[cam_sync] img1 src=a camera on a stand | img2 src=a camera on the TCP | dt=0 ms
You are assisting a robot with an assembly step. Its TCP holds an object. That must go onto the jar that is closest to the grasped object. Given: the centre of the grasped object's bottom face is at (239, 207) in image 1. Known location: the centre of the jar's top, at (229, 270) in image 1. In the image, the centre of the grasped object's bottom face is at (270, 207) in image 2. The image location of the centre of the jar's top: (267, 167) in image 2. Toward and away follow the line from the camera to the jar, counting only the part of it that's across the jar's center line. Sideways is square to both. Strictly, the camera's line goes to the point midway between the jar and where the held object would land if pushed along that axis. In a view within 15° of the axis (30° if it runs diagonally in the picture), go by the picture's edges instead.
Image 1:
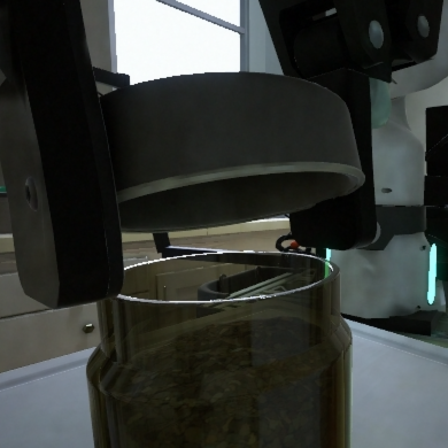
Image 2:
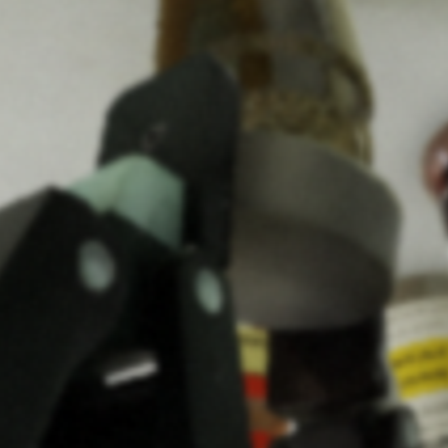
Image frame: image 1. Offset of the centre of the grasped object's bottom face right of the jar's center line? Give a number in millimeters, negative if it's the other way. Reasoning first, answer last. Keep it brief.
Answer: Leading end at (239, 207), jar at (229, 270)
Gap along the axis ≈ 11.2 mm
Pushed straight on, it lands at (242, 269)
Its miss has a component of 12.9 px right
Scale that way ≈ 5.96 px/mm
Offset = 12.9 / 5.96 = 2.2 mm
Answer: 2.2
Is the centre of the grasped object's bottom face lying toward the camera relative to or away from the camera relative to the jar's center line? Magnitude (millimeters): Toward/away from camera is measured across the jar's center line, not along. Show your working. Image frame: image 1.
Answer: Image 1: leading end at (239, 207), jar at (229, 270)
Image 2: leading end at (270, 207), jar at (267, 167)
Let g be the gap along the axis, d the offset away from image 1's camera, and s the offset to the right in image 1
s ≈ 2.2 mm
In image 1 it looks 11.0 mm out along the axis: 0.98 g + 0.22 d = 11.0
In image 2 it looks -0.1 mm across the axis (right is positive): -1.0 d + 0.05 s = -0.1
Solving: g = 11.2 mm, d = 0.2 mm
Answer: away, 0.2 mm
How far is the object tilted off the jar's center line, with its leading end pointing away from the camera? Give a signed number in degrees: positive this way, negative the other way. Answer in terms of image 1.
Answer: -14
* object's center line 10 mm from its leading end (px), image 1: (228, 151)
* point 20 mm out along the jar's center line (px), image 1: (224, 155)
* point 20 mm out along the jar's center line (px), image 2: (275, 256)
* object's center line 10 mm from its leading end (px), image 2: (259, 259)
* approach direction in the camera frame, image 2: [0.01, -0.64, 0.77]
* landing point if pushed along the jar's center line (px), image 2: (266, 159)
